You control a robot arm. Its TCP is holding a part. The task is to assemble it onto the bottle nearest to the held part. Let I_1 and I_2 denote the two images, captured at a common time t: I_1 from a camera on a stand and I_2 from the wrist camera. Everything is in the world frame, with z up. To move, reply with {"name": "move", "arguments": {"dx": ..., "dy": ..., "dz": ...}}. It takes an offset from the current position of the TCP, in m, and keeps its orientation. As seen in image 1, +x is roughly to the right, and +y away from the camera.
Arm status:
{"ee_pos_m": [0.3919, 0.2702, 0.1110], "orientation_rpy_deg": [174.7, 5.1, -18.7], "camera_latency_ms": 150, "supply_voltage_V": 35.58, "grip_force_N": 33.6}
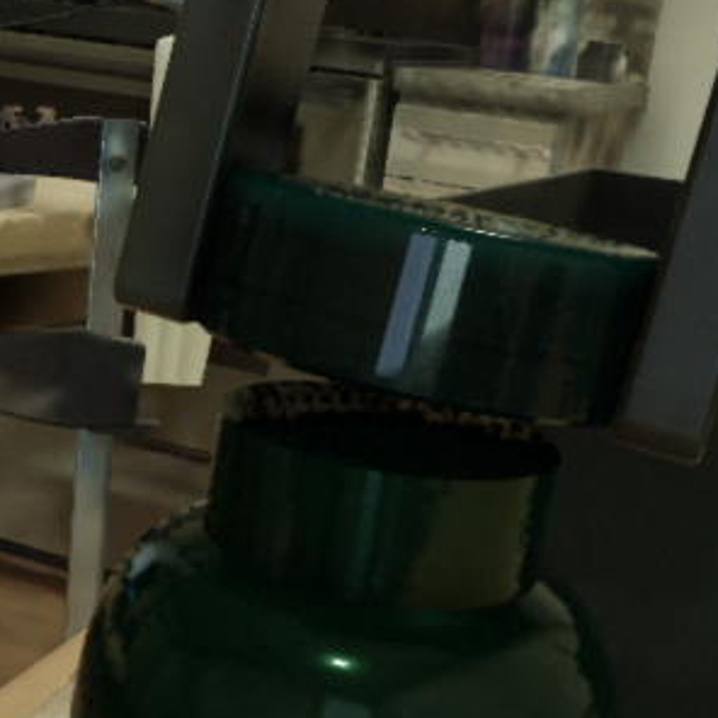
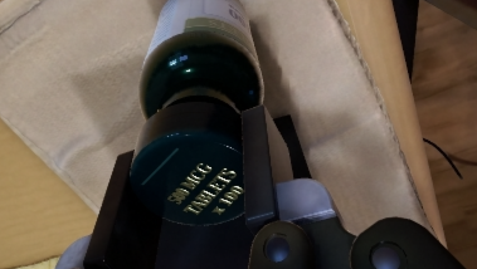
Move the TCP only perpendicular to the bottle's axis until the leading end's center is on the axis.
{"name": "move", "arguments": {"dx": -0.0012, "dy": -0.0012, "dz": 0.0000}}
